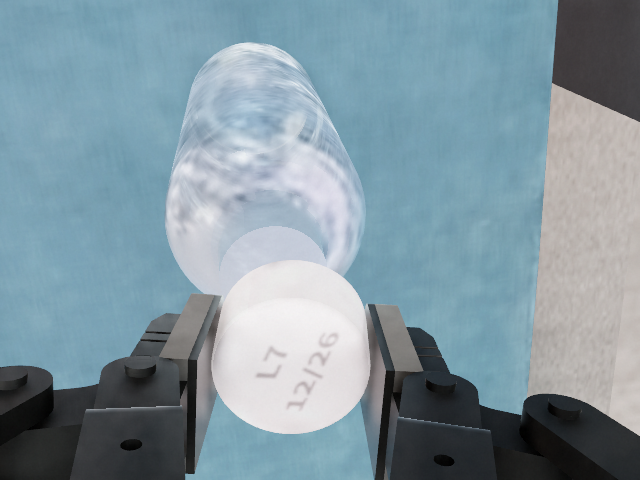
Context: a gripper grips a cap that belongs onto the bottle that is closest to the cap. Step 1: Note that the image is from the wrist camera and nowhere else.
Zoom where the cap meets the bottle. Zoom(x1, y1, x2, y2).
zoom(160, 170, 420, 430)
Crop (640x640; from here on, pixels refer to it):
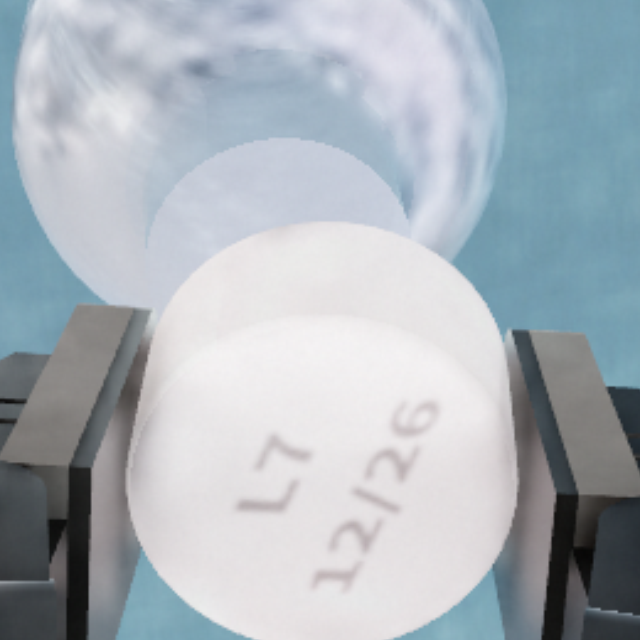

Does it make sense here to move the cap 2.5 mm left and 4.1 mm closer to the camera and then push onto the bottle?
Not yet. Tilt the cap's rear end 6.1° right, pivoting on its leading end. Then make that move, and slide it straight on.
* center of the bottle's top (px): (280,262)
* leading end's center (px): (327,383)
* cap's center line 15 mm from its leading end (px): (324,477)
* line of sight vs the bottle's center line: 26.6°
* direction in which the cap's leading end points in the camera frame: [-0.02, -0.39, 0.92]
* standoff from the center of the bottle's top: 17.0 mm
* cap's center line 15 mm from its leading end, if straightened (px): (344,477)
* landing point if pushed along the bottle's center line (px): (312,295)
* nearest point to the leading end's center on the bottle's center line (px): (293,348)
